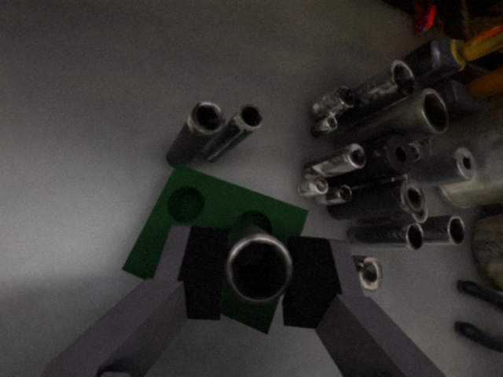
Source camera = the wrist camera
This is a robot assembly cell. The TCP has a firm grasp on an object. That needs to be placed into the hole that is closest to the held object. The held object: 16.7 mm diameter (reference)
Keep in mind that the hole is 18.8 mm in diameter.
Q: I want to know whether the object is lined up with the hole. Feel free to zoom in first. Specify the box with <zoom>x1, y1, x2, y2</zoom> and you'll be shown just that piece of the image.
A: <zoom>150, 150, 320, 320</zoom>
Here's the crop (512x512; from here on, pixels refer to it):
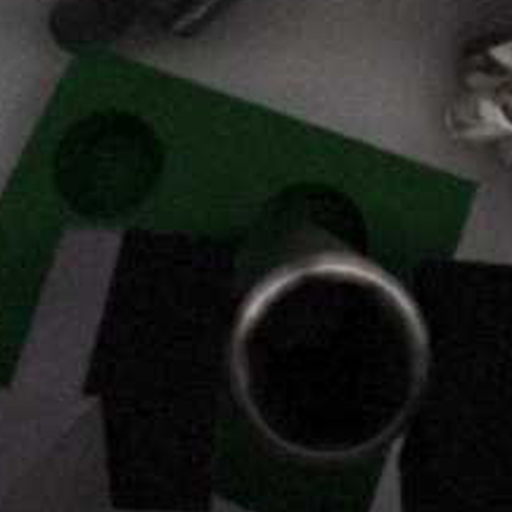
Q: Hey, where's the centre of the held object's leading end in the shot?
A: (289,272)
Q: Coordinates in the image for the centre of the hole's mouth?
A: (308,239)
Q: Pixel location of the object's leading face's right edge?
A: (343,271)
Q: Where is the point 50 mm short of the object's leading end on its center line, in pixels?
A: (316,333)
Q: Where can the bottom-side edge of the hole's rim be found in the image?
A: (309,299)
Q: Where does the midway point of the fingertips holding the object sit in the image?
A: (322,279)
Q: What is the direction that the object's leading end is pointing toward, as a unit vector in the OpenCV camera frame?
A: [-0.07, 0.08, 0.99]
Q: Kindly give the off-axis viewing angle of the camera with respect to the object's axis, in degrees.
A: 7 degrees
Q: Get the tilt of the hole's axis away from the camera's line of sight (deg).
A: 11 degrees
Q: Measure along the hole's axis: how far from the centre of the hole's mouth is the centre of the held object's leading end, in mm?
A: Can't tell exactly when looking along the axis: roughly 0 to 10 mm. A look from the side would settle it.
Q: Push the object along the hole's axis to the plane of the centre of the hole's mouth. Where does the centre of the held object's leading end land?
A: (290,275)
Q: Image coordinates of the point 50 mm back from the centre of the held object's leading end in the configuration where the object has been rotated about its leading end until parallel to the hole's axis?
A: (253,194)
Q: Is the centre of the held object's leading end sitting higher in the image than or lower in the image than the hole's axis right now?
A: lower
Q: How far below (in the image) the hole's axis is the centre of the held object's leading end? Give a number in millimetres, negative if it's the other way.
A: 5.6
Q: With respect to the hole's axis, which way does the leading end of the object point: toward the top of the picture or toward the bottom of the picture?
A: up
